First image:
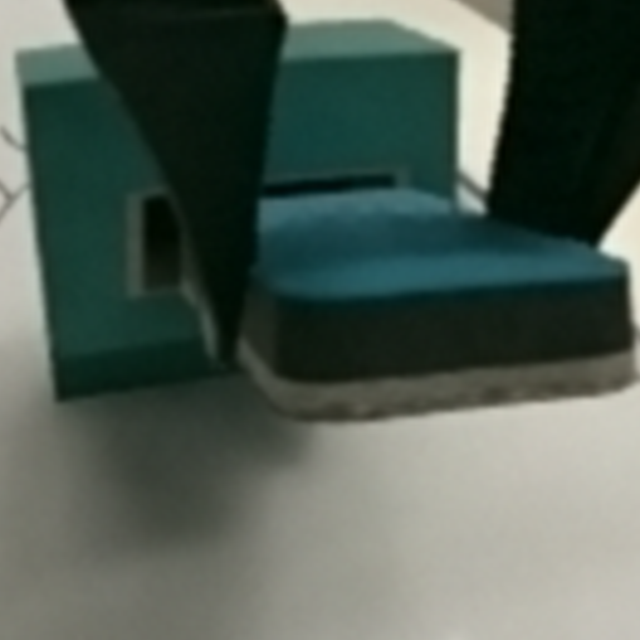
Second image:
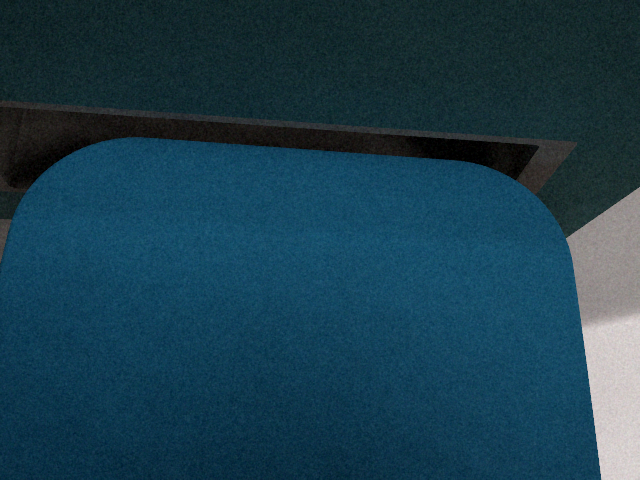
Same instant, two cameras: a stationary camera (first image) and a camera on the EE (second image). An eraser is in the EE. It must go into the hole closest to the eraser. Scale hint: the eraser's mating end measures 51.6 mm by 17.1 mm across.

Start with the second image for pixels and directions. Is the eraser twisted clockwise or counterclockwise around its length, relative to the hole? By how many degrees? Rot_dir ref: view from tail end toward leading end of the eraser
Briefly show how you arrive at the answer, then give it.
Across its leading end, its midline runs from (119, 175) to (470, 200)
Matched to the hole, that would run from (119, 175) to (470, 200)
So it's rolled about 0°
=> 0 deg
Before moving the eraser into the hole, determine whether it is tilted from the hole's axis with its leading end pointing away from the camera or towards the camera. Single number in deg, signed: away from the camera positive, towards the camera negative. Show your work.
If it were straight, the eraser would be seen about 69° from end-on
It's seen about 59° from end-on
Its tail end leans 69 - 59 = 10° towards the camera, so its leading end points away from the camera
=> 10
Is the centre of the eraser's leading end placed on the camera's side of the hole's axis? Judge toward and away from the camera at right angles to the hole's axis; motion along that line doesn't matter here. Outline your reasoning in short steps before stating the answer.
The second image: leading end at (298, 188), hole at (253, 169)
The first image: leading end at (295, 237), hole at (272, 229)
Let g be the gap along the axis, d the offset away from the second image's camera, and s the offset to the right in the second image
s ≈ 4.6 mm
In the second image it looks 1.5 mm out along the axis: 0.92 g + 0.38 d - 0.01 s = 1.5
In the first image it looks 4.3 mm out along the axis: 0.35 g + 0.78 d + 0.53 s = 4.3
Solving: g = 0.9 mm, d = 2.0 mm
=> No
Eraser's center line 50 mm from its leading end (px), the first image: (360, 273)
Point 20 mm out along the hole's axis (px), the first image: (294, 257)
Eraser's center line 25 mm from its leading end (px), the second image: (285, 434)
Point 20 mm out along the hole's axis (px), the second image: (239, 369)
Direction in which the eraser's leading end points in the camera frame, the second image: [0.03, -0.90, 0.44]
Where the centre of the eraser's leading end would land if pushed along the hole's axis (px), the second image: (298, 180)
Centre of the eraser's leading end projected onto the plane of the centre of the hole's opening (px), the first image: (294, 235)
